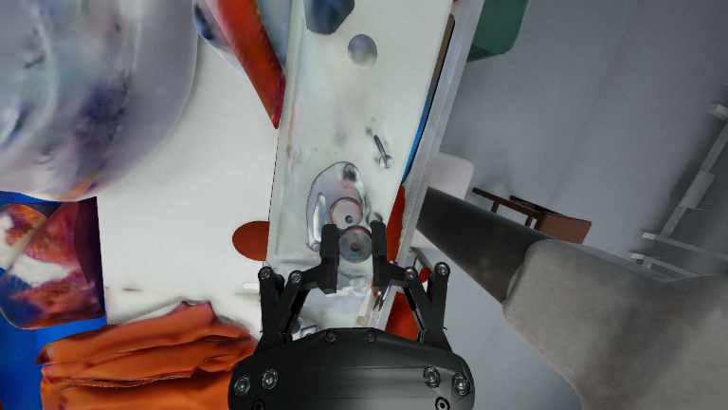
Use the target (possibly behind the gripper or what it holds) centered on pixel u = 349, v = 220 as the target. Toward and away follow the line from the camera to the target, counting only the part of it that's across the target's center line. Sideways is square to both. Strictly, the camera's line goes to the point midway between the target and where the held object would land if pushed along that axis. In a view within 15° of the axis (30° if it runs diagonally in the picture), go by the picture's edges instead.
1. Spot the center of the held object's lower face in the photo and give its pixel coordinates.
[356, 241]

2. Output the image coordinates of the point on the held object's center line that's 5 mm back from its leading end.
[355, 244]

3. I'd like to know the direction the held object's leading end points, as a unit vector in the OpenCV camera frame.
[0.03, -0.22, 0.97]

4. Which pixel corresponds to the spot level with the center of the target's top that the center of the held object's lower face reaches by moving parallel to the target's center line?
[349, 223]

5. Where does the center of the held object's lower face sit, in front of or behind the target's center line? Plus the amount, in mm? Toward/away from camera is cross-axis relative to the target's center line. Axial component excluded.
Behind, 2.1 mm

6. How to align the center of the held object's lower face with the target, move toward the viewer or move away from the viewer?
Toward

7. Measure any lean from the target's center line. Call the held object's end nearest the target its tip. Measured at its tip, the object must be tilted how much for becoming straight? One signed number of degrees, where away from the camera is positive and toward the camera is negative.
-9.1°

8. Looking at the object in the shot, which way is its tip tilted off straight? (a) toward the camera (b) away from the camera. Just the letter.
b

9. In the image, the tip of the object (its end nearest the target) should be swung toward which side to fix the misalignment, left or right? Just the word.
left

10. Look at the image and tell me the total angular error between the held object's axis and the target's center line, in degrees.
15.1 degrees
